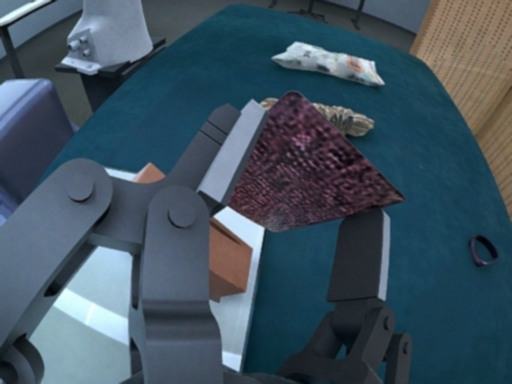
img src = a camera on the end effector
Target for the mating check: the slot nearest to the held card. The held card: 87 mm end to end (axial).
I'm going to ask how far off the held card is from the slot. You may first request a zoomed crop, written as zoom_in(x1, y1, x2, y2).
zoom_in(150, 30, 460, 340)
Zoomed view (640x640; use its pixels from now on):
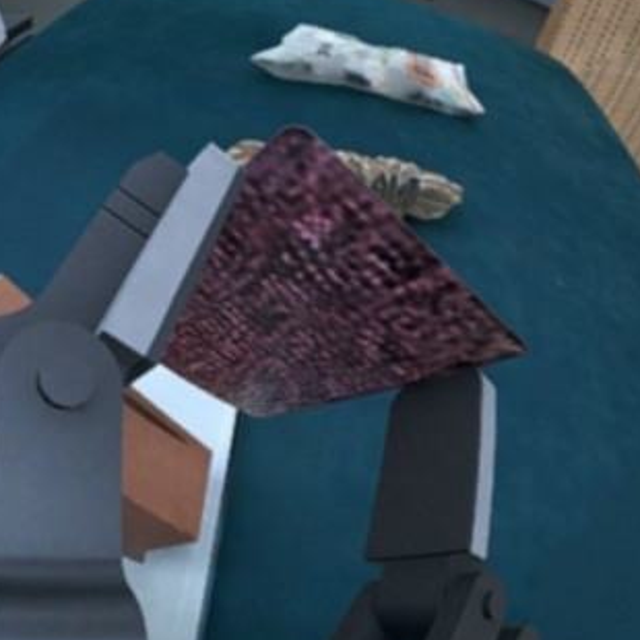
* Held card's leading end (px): (178, 371)
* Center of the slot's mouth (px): (124, 397)
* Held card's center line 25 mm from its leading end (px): (223, 351)
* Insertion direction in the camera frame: [-0.77, 0.39, 0.50]
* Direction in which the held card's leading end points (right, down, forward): [-0.49, 0.25, 0.83]
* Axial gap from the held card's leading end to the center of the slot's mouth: 20.7 mm
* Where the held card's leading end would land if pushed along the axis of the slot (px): (127, 395)

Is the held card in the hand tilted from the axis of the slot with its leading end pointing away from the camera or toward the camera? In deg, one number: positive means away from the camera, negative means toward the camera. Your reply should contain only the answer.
26

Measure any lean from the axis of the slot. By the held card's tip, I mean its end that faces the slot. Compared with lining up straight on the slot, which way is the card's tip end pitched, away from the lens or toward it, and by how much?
Away from the lens, 26°

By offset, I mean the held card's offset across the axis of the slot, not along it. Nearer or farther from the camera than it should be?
farther
